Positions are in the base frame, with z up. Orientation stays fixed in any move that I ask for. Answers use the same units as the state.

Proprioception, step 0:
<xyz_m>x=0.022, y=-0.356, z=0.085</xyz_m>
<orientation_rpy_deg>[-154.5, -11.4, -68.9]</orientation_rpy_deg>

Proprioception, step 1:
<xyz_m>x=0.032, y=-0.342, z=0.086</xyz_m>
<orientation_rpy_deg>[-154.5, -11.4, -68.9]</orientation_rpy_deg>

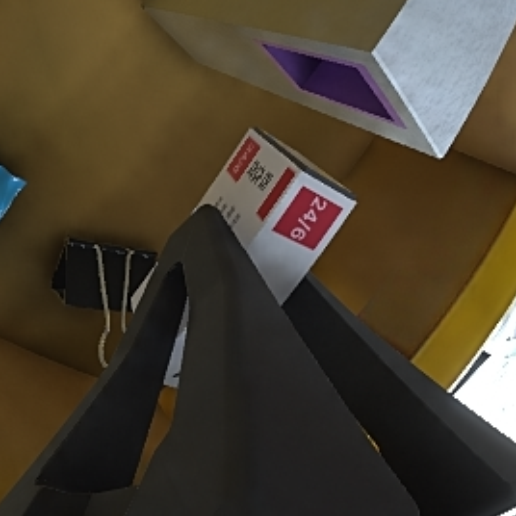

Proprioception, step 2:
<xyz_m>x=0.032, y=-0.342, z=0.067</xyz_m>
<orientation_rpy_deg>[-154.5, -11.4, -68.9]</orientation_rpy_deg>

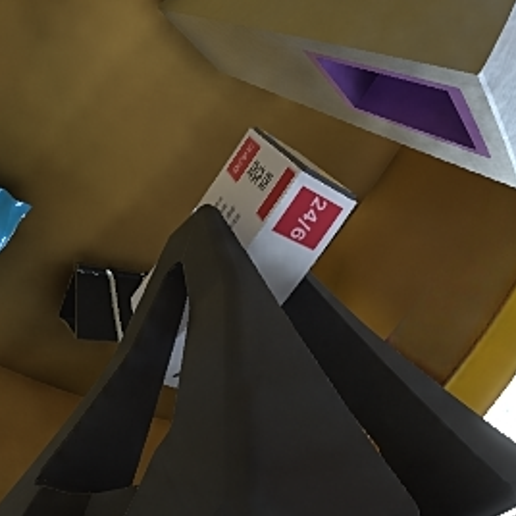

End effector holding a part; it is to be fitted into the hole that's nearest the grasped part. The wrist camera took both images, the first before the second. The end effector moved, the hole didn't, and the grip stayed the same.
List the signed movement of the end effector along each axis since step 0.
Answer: x=0.010, y=0.014, z=-0.018
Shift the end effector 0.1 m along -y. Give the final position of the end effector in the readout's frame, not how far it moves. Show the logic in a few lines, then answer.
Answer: Now at x=0.032, y=-0.342, z=0.067
Move by x=0.000, y=-0.100, z=0.000
x: 0.032 + 0.000 = 0.032
y: -0.342 - 0.100 = -0.442
z: 0.067 + 0.000 = 0.067
Final answer: x=0.032, y=-0.442, z=0.067
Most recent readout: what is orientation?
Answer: [-154.5, -11.4, -68.9]
